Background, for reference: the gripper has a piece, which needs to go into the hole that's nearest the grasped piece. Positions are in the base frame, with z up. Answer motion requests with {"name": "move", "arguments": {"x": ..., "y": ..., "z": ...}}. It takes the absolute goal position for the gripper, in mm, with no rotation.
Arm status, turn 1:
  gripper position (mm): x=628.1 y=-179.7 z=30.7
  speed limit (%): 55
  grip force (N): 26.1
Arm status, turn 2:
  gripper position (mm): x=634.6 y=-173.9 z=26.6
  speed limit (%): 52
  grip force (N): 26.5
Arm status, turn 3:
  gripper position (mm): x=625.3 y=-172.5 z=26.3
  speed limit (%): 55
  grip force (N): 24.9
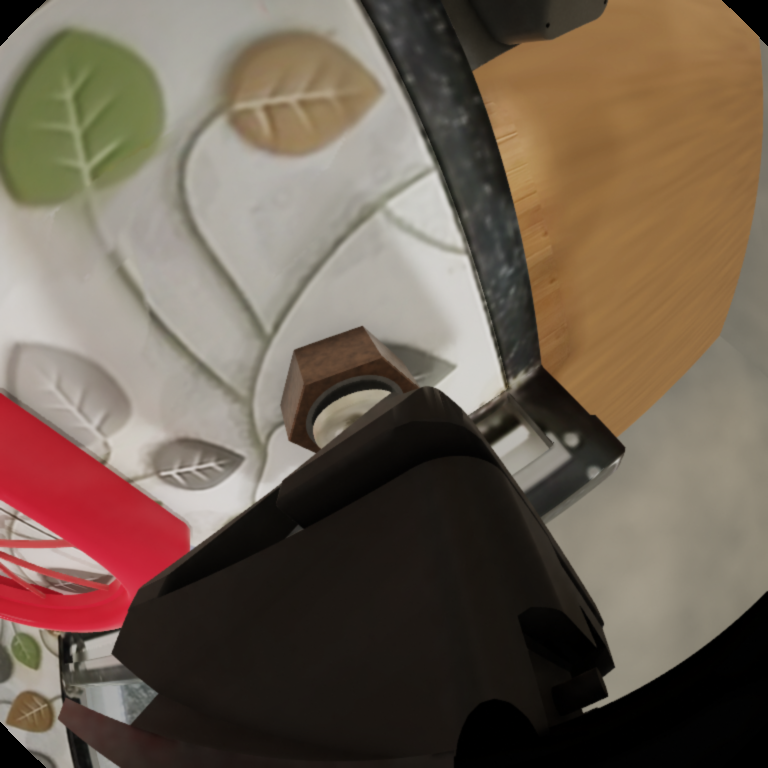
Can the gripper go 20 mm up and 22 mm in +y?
{"name": "move", "arguments": {"x": 625.3, "y": -150.5, "z": 46.3}}

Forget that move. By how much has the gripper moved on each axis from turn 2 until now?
x=-9.3 y=1.4 z=-0.3
